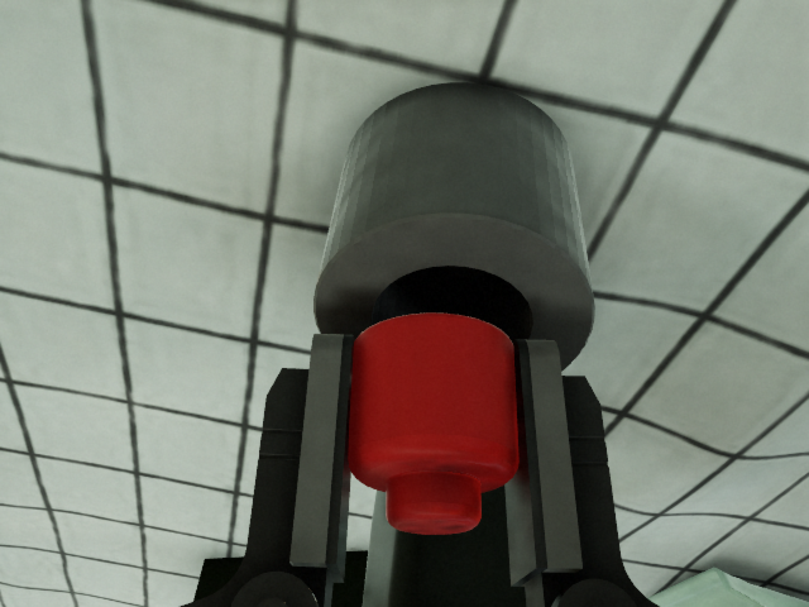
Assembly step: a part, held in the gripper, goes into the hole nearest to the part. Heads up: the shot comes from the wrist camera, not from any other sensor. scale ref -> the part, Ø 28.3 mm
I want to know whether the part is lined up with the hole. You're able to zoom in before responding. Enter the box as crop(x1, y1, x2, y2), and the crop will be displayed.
crop(220, 150, 620, 550)
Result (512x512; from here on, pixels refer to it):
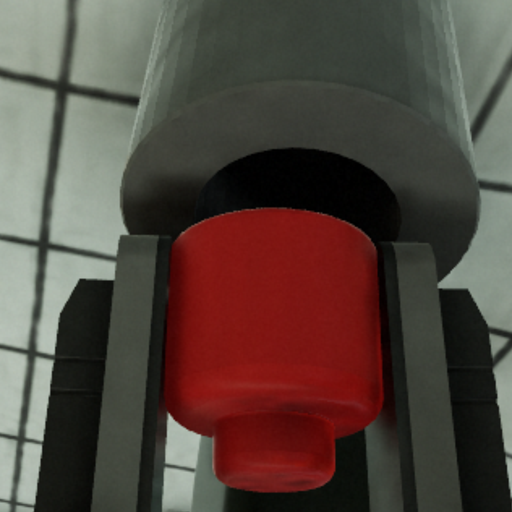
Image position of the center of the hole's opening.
[296, 222]
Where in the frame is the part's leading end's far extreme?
[270, 295]
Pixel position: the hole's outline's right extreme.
[400, 227]
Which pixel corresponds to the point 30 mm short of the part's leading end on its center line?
[272, 477]
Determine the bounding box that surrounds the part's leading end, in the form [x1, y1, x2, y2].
[169, 204, 376, 295]
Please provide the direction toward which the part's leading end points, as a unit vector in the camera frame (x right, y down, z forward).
[0.02, -0.87, 0.50]
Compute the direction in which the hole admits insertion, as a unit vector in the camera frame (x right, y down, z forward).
[0.07, -0.73, 0.68]
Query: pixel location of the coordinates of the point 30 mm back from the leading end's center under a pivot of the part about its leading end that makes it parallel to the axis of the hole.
[260, 456]
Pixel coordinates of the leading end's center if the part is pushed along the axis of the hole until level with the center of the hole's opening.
[274, 218]
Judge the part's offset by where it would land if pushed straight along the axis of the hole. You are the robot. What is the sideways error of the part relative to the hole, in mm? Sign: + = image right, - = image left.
-3.2 mm
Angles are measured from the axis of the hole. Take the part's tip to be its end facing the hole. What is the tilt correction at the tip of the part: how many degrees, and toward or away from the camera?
13.6° away from the camera
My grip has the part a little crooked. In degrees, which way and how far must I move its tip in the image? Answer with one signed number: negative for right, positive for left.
-2.9°
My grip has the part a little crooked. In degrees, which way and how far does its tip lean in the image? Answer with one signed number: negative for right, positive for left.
2.9°
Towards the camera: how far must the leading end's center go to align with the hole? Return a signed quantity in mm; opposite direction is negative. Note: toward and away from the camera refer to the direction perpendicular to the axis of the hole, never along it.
-0.6
